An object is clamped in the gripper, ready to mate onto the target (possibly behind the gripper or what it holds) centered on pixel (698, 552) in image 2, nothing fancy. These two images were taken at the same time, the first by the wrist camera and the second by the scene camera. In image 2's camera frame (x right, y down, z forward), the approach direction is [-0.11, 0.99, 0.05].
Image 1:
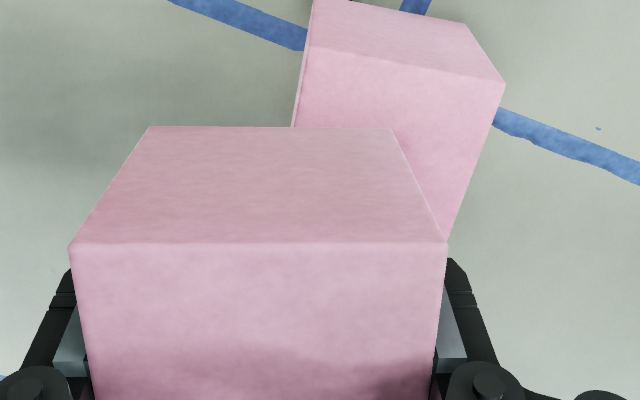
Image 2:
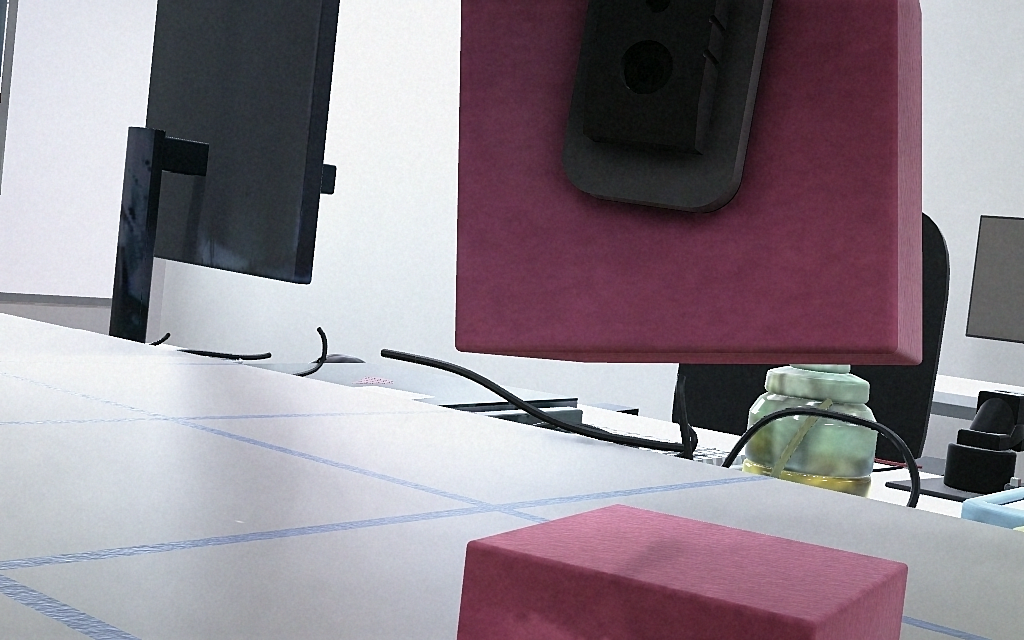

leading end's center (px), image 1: (272, 230)
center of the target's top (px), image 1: (384, 155)
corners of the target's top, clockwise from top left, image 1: (308, 44), (509, 83), (446, 246), (276, 218)
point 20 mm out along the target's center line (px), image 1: (389, 189)
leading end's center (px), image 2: (709, 359)
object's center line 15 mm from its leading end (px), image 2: (709, 257)
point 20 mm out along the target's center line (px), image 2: (711, 437)
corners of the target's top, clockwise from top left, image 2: (462, 539), (615, 501), (912, 563), (816, 623)
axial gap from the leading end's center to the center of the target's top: 35.1 mm
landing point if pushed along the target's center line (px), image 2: (681, 593)
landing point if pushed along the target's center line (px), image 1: (282, 165)
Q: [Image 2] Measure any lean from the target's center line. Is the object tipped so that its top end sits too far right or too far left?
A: left
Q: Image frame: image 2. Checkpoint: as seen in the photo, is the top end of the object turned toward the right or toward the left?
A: left
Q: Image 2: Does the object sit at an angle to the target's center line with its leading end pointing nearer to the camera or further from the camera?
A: nearer
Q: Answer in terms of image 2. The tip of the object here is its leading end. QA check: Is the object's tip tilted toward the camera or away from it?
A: The tip is tilted 5° toward the camera.
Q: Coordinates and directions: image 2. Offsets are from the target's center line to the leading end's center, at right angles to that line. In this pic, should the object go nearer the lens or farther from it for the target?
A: Farther
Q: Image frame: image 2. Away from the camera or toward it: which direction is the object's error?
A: Toward the camera.
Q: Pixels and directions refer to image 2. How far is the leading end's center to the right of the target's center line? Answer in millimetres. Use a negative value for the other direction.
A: -1.8
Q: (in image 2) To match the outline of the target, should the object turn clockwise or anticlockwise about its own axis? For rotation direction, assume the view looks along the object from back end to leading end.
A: clockwise
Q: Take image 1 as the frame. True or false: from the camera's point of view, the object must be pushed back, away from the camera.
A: False
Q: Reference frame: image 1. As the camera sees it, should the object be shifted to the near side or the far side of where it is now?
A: the near side
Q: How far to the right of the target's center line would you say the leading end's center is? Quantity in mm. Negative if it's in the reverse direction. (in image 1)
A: -31.8
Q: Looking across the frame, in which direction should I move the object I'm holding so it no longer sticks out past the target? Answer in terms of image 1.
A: To the right.
